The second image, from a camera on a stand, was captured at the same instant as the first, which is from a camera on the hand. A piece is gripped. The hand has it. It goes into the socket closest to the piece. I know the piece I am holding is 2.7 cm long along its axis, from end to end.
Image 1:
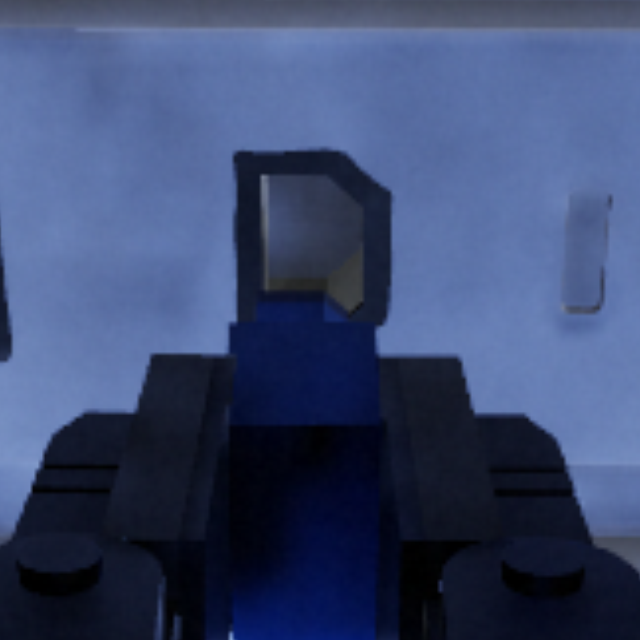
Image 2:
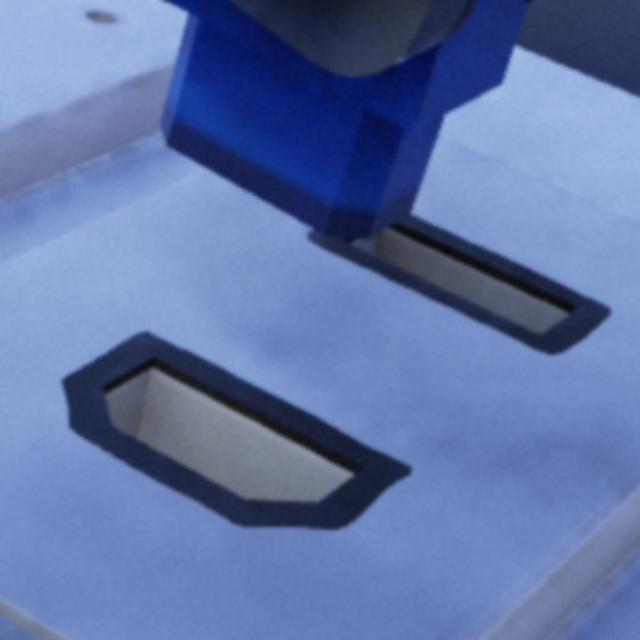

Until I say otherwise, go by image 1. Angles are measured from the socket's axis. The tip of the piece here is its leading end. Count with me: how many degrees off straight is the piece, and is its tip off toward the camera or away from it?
5 degrees, away from the camera.
